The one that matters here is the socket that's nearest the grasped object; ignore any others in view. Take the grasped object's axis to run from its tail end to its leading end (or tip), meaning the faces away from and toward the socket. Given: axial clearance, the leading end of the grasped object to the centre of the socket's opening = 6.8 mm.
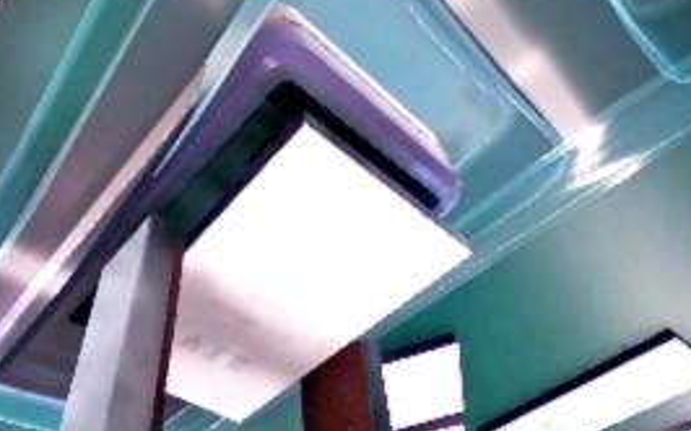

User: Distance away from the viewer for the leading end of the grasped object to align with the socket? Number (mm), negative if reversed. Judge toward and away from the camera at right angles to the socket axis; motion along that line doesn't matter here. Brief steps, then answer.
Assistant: Leading end at x=262, y=294, socket at x=242, y=263
Gap along the axis ≈ 6.8 mm
Pushed straight in, it lands at x=256, y=269
Its miss has a component of 8.8 px away from the viewer
Scale that way ≈ 3.3 px/mm
Offset = 8.8 / 3.3 = 2.7 mm
So: -2.7
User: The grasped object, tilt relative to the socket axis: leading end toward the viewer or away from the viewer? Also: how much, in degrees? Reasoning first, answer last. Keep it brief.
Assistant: If it were straight, the grasped object would be seen about 50° from end-on
It's seen about 44° from end-on
Its tail end leans 50 - 44 = 6° toward the viewer, so its leading end points away from the viewer
So: Away, 6 degrees
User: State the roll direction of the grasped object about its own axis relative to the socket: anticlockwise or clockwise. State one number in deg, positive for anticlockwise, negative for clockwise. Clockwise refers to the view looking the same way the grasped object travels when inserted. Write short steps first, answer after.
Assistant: Across its leading end, its midline runs from x=176, y=246 to x=334, y=335
Matched to the socket, that would run from x=178, y=243 to x=332, y=336
So it's rolled about 2° anticlockwise
So: 2
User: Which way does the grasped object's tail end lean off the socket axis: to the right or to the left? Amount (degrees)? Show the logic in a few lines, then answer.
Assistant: Leading end at x=262, y=294
10 mm back along its center line: x=266, y=330
If it were straight, that would be at x=270, y=333
The difference has a component of 4.2 px to the left
At about 5.27 px/mm, that's 4.2 / 5.27 = 0.8 mm
Its tail end leans asin(0.8 / 10) = 5° that way, so its leading end points to the right
So: Left, 5 degrees
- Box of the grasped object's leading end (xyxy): [88, 107, 465, 407]
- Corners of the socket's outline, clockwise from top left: x=285, y=72, x=445, y=200, x=217, y=375, x=62, y=320
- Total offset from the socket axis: 3.7 mm
